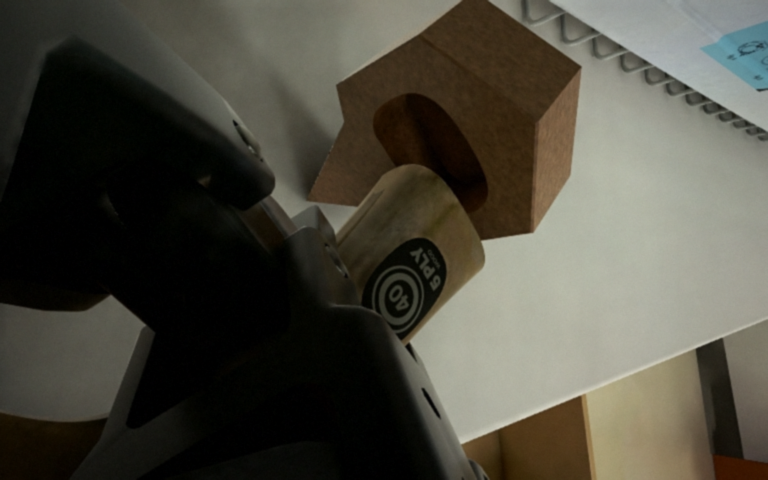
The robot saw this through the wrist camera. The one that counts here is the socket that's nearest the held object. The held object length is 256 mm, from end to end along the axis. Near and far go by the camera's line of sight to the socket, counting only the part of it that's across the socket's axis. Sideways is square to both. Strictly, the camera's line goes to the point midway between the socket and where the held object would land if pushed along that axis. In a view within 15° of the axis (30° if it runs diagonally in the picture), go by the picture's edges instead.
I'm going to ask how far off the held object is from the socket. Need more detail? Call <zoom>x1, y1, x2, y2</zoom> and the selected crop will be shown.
<zoom>280, 60, 580, 360</zoom>
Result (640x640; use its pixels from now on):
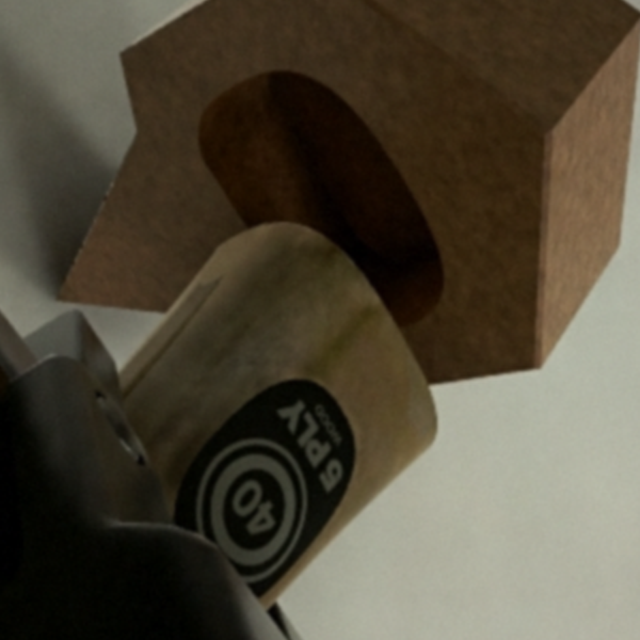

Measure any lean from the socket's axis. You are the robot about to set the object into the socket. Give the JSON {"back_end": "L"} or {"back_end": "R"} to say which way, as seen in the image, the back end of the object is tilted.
{"back_end": "L"}

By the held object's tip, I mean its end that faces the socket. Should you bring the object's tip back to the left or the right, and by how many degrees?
The left, 3°

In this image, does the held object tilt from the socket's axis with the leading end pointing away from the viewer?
Yes

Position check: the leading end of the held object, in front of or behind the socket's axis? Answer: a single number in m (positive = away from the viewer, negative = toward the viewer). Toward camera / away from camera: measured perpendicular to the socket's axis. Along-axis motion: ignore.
+0.007

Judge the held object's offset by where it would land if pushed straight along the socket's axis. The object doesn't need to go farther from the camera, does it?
No, it doesn't.

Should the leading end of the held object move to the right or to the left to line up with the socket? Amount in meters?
0.011 m left

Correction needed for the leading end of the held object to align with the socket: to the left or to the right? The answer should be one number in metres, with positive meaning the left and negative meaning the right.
+0.011

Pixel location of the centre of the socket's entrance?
(322, 210)

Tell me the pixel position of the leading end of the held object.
(331, 342)

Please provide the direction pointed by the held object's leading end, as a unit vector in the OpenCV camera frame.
[0.58, -0.56, 0.59]

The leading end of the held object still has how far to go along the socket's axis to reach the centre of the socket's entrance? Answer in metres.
0.009 m

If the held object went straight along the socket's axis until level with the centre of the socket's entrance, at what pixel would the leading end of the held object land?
(365, 301)

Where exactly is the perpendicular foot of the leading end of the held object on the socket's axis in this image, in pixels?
(285, 249)
